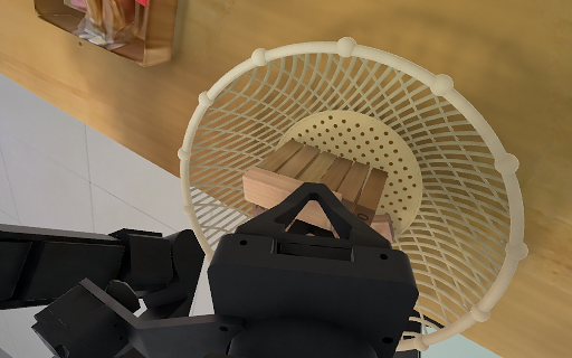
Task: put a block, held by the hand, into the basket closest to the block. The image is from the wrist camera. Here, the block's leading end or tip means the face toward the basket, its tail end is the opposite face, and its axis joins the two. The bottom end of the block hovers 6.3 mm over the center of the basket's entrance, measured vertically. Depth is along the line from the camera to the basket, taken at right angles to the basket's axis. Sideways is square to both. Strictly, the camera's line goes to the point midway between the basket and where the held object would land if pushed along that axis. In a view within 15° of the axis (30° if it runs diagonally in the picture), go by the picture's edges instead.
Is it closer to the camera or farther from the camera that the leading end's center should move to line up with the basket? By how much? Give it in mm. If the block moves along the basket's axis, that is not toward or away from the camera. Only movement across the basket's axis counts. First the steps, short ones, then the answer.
Leading end at (294, 191), basket at (315, 226)
Gap along the axis ≈ 6.3 mm
Pushed straight in, it lands at (298, 187)
Its miss has a component of 21.9 px closer to the camera
Scale that way ≈ 1.13 px/mm
Offset = 21.9 / 1.13 = 19.4 mm
=> 19.4 mm farther
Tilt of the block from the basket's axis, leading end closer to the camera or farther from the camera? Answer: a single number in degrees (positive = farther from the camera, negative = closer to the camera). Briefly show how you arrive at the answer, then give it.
Leading end at (294, 191)
10 mm back along its center line: (288, 199)
If it were straight, that would be at (289, 198)
The difference has a component of 2.2 px farther from the camera
At about 1.22 px/mm, that's 2.2 / 1.22 = 1.8 mm
Its tail end leans asin(1.8 / 10) = 10° that way, so its leading end points closer to the camera
=> -10
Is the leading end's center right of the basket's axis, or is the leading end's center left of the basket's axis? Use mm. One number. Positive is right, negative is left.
-26.0
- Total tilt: 10°
